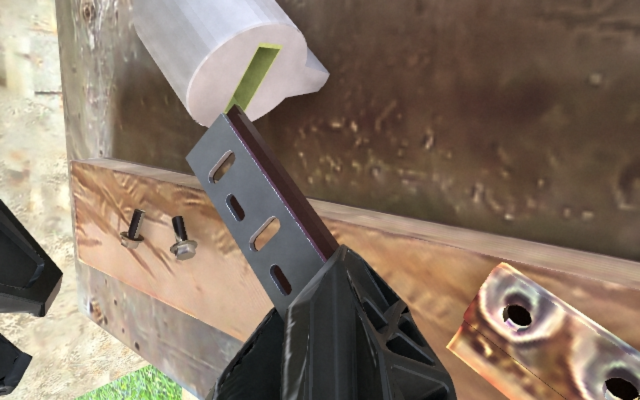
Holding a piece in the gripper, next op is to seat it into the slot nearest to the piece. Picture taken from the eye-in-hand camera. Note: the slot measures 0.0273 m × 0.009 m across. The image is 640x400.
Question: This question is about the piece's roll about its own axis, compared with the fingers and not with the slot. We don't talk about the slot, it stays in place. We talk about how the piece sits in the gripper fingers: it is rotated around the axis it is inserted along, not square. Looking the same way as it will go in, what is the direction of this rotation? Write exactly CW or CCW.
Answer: CW
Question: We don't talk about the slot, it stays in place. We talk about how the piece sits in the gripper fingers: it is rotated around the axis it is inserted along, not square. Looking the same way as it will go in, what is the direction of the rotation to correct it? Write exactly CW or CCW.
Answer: CCW
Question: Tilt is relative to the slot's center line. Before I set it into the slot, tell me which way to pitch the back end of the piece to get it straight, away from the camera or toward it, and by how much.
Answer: Away from the camera by 6°
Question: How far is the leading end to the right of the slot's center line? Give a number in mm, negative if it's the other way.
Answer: -19.3
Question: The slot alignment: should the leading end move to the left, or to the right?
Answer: right
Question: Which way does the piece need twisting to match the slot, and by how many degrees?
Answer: Counterclockwise, 16°
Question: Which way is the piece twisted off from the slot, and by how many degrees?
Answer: Clockwise, 16°
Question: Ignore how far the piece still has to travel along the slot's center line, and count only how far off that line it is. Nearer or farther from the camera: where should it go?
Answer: farther
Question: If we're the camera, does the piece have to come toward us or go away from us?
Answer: away from us
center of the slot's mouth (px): [250, 81]
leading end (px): [211, 132]
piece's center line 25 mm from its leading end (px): [251, 193]
